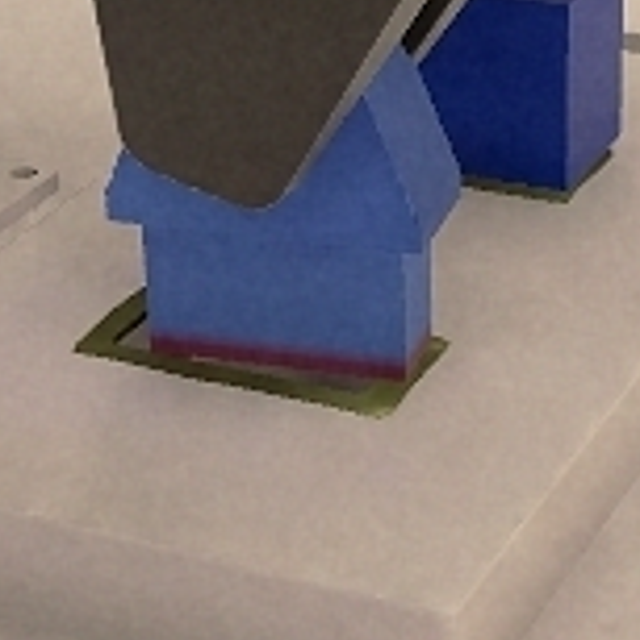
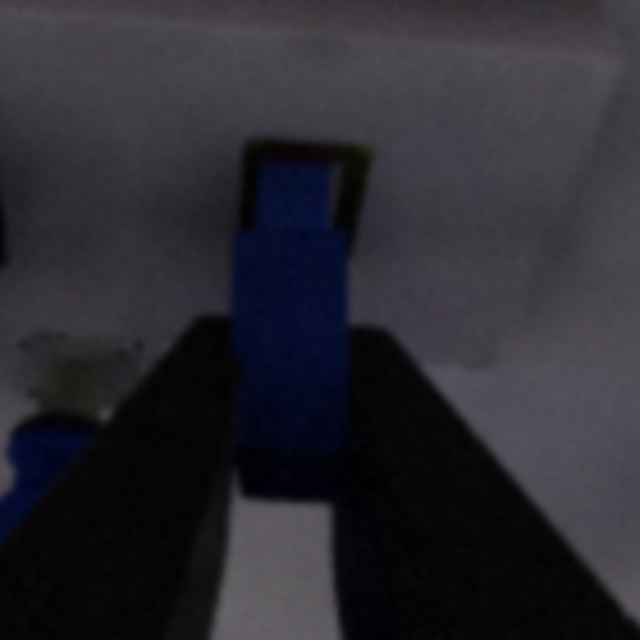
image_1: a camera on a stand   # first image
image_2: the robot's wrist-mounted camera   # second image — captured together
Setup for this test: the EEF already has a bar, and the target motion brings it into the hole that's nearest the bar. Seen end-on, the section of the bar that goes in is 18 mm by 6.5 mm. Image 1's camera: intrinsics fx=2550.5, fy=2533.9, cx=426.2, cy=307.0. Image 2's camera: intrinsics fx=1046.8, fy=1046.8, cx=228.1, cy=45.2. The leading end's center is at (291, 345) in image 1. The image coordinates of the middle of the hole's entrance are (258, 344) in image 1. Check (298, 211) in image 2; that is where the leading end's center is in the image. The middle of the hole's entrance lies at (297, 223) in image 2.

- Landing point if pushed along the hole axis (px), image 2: (298, 207)
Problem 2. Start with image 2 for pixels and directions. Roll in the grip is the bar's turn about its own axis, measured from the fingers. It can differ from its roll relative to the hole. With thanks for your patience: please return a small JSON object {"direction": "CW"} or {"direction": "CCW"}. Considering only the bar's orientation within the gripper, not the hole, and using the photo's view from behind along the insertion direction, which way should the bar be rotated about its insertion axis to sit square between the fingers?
{"direction": "CW"}
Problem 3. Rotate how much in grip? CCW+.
-7°
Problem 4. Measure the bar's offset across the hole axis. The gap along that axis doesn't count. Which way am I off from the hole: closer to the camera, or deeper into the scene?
Closer to the camera.
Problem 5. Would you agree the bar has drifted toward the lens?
Yes
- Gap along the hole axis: 0 mm
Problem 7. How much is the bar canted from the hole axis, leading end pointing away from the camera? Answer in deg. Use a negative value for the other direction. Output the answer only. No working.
-1
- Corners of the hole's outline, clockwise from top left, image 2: (266, 156), (347, 162), (323, 282), (253, 277)
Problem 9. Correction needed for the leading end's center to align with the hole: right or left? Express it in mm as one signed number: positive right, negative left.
0
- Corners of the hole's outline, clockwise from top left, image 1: (105, 342), (159, 297), (410, 347), (364, 396)
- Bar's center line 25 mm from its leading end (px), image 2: (291, 462)
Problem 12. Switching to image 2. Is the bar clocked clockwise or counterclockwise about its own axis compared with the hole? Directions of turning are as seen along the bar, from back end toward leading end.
Counterclockwise
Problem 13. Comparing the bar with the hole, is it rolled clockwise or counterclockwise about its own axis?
Counterclockwise
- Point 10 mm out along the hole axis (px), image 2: (295, 310)
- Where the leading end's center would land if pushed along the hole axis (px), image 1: (291, 351)
